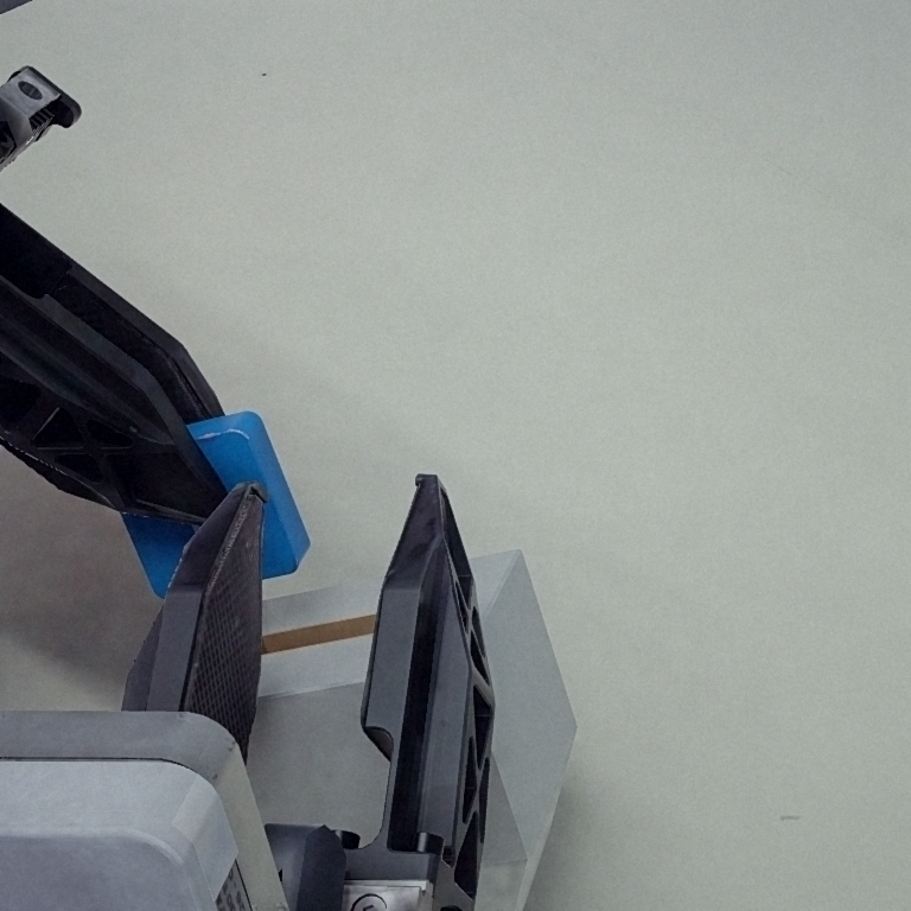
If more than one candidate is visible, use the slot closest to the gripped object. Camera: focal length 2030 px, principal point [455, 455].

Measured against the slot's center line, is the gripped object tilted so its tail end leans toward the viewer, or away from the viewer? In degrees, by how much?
3.8° toward
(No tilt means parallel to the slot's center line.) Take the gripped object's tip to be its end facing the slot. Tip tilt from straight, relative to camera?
3.8° away from the camera.
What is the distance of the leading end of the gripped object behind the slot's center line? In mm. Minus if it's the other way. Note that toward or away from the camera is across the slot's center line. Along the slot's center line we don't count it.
10.4
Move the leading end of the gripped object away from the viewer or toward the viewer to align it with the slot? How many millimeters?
10.4 mm toward
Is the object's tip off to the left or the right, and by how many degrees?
The right, 2.3°
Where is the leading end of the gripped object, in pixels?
[236, 576]
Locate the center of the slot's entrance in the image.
[328, 632]
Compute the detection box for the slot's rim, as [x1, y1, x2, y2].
[245, 606, 411, 658]
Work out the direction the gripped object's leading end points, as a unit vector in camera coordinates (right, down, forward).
[0.32, 0.88, 0.34]
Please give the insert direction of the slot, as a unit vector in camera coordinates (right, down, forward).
[0.29, 0.92, 0.28]
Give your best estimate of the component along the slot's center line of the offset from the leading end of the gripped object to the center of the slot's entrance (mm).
14.0
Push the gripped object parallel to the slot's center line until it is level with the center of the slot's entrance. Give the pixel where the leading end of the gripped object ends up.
[258, 639]
